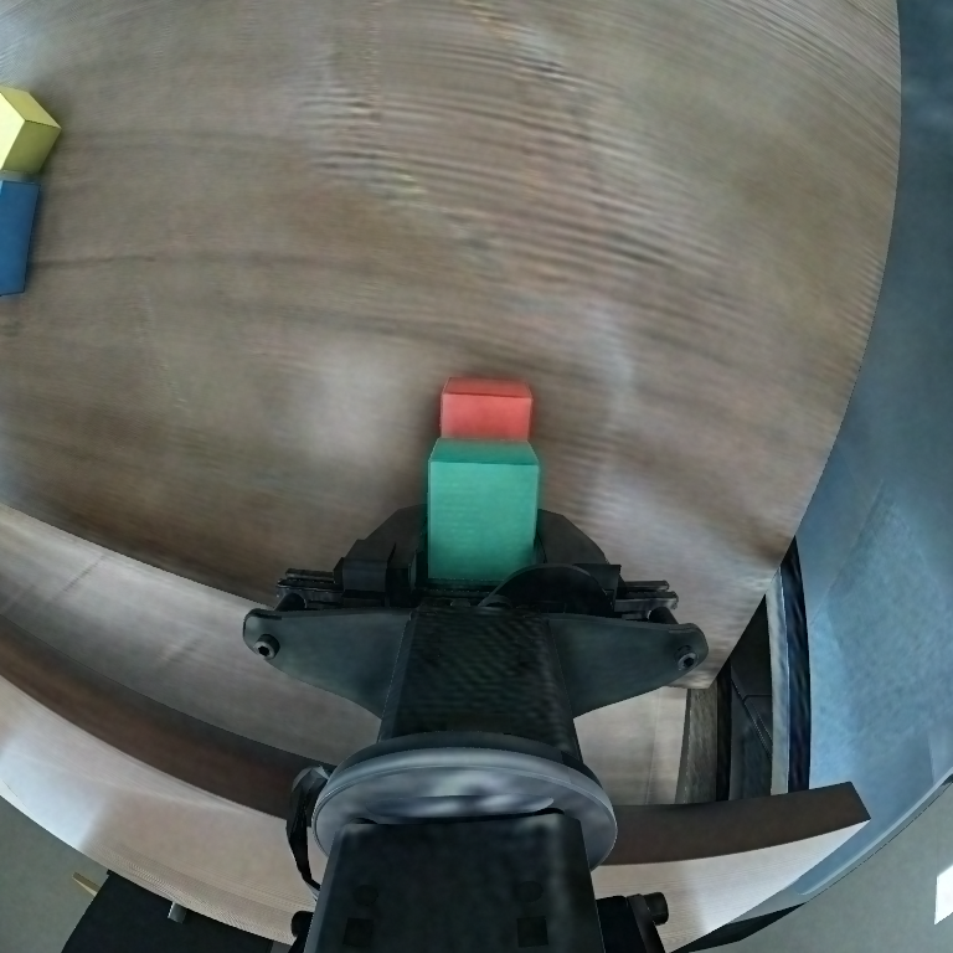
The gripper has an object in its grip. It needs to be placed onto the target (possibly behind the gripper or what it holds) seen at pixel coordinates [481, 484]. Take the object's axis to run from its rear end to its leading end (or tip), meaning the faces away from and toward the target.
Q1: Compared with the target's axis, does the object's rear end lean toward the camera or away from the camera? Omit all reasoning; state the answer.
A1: toward
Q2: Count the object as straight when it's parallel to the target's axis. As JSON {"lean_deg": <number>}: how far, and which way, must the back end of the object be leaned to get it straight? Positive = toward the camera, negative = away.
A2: {"lean_deg": -5}
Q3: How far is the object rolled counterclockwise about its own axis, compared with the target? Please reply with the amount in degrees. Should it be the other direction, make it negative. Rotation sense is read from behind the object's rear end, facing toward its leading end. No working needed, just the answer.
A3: 2
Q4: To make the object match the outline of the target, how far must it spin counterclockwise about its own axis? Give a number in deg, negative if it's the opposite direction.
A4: -2
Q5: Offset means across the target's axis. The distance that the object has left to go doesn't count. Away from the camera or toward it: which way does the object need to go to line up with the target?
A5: toward
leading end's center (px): (479, 527)
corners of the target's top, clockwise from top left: (440, 390), (534, 396), (516, 565), (434, 560)
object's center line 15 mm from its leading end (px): (479, 546)
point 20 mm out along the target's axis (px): (479, 509)
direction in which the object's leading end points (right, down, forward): [0.01, -0.29, 0.96]
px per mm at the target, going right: 3.0
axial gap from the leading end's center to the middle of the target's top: 5.3 mm
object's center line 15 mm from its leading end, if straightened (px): (478, 549)
